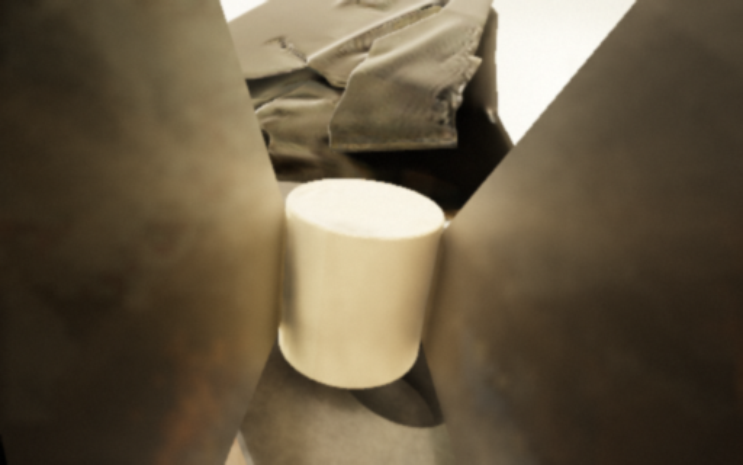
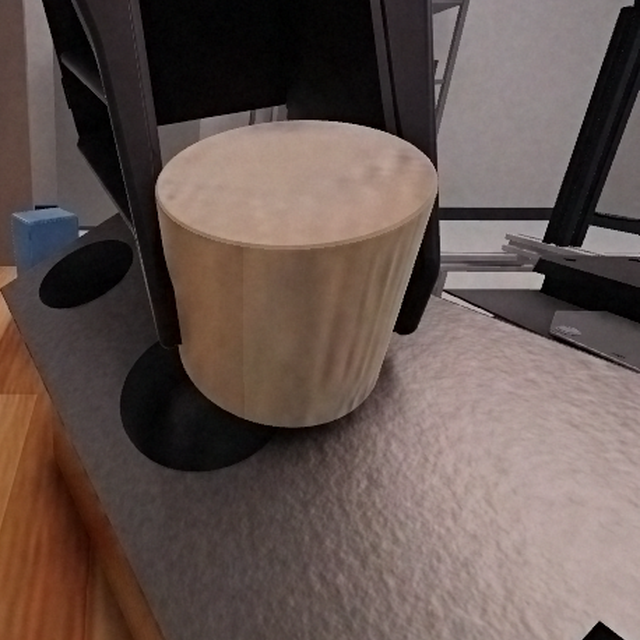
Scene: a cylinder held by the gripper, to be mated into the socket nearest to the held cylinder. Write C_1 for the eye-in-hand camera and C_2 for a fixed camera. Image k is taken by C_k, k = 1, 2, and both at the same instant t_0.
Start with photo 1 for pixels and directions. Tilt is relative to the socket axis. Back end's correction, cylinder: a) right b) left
a

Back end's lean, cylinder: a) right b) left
b

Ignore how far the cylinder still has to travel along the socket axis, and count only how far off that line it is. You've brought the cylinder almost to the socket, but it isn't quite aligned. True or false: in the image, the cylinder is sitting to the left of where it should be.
True

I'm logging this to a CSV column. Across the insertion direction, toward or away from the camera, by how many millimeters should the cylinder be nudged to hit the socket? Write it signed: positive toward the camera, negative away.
-5.1
